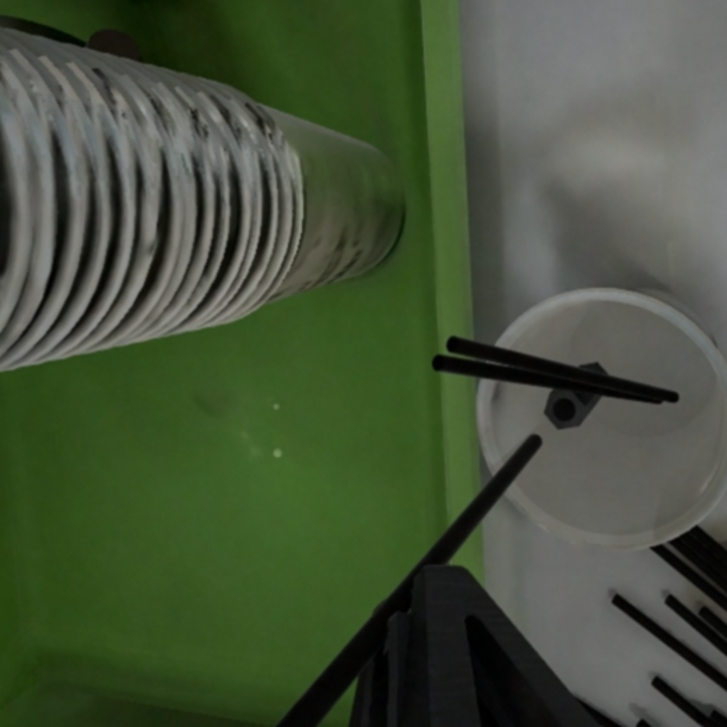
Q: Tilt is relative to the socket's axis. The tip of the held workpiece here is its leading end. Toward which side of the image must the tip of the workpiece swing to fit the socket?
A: Left
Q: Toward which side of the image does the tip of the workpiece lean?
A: Right
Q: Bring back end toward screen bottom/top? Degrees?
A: Toward screen top, 4°
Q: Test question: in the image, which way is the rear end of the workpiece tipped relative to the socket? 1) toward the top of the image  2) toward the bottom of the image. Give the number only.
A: 2
